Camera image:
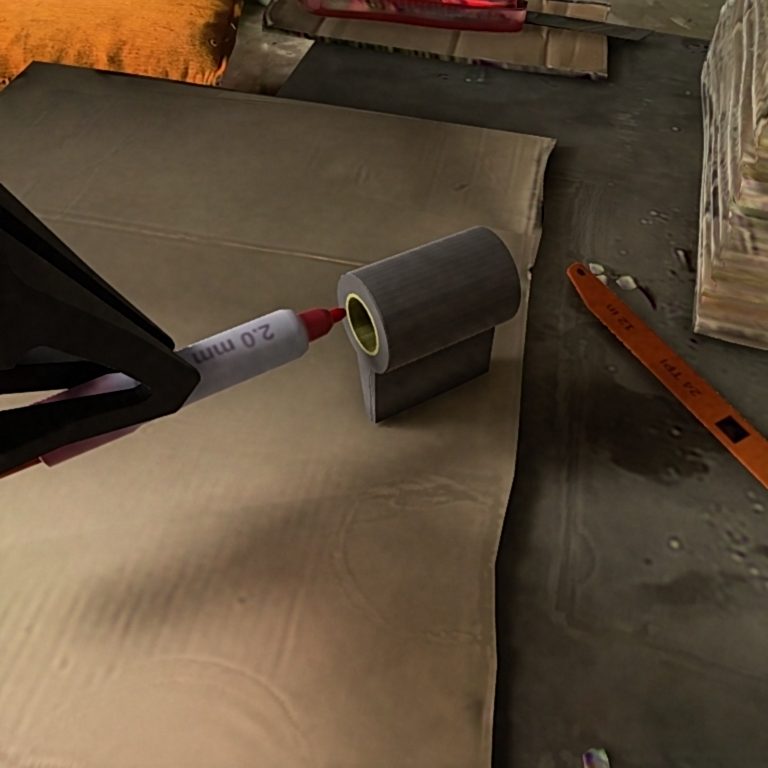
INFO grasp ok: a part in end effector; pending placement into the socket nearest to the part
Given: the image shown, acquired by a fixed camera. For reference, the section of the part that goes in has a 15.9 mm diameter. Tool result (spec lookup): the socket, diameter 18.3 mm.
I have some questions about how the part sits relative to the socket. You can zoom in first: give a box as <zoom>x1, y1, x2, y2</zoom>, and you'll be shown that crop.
<zoom>160, 210, 420, 470</zoom>
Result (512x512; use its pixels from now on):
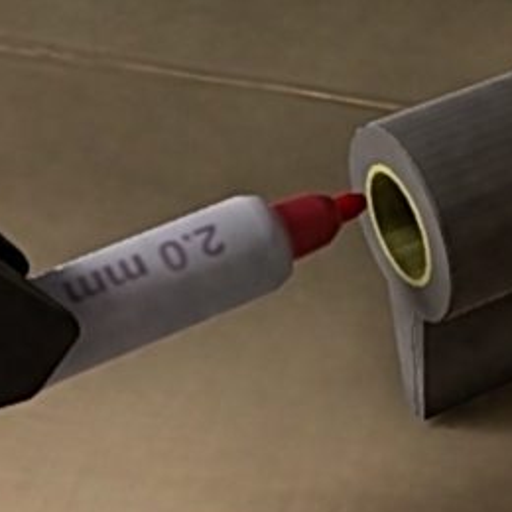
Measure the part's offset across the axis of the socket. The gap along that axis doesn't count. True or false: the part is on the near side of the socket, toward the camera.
False
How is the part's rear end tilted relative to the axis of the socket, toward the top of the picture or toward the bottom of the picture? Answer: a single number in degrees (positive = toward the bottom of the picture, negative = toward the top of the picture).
1
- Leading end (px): (367, 199)
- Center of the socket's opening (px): (397, 226)
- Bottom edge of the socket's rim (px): (418, 280)
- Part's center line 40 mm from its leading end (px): (135, 293)
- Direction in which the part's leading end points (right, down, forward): [0.86, -0.39, 0.34]
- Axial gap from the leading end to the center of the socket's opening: 2 mm
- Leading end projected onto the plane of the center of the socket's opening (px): (375, 195)
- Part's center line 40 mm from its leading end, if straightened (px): (134, 288)
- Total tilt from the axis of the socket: 1 degree
